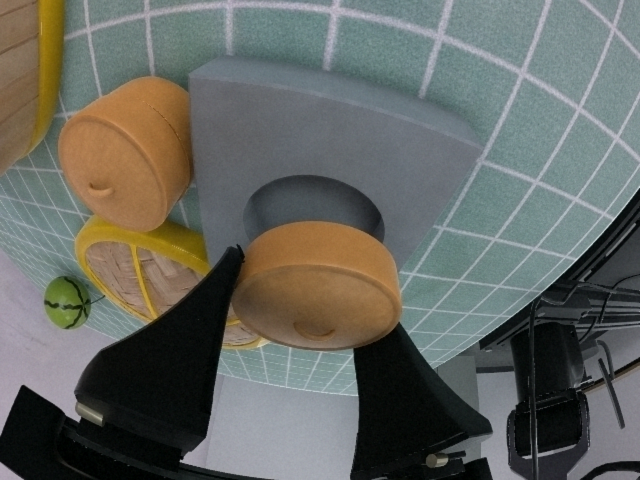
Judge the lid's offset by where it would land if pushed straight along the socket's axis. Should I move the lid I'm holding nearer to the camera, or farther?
I should move it nearer.
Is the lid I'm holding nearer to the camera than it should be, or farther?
It's farther than it should be.
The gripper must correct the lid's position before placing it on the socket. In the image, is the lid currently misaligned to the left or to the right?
To the right
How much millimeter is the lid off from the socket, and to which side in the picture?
5.4 mm to the right
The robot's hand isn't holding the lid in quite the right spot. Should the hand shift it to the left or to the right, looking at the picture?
It should shift it to the left.
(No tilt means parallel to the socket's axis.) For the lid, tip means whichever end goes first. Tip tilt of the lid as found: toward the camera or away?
As found, the tip is tilted 4° away from the camera.
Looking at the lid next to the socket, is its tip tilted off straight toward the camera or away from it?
Its tip is tilted off away from the camera.
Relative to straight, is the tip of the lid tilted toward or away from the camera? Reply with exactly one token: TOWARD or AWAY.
AWAY
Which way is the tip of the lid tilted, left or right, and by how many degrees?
Left, 2 degrees
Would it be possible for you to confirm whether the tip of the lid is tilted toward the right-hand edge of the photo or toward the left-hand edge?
It is tilted toward the left-hand edge.
